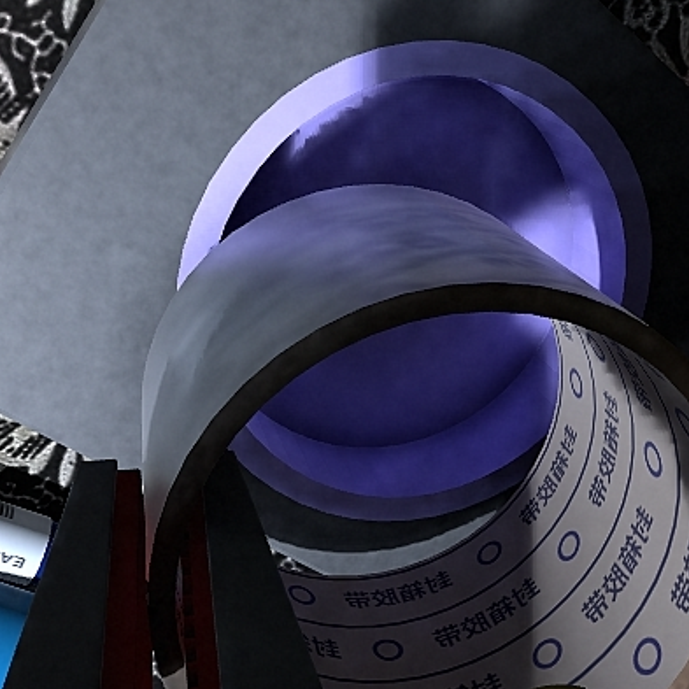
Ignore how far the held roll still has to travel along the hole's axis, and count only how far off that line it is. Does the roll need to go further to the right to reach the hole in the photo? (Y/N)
Y
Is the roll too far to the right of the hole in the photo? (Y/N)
N
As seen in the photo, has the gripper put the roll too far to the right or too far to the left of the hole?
It has put it too far to the left.
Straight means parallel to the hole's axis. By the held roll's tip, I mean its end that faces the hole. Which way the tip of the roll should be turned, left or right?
It should be turned to the left.
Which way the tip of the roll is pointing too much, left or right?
It points too much to the right.
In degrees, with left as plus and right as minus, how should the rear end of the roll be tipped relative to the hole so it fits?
-4°
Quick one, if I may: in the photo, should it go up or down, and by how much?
Up, 15 mm
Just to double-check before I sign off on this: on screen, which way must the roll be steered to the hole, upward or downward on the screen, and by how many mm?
Upward, 15 mm
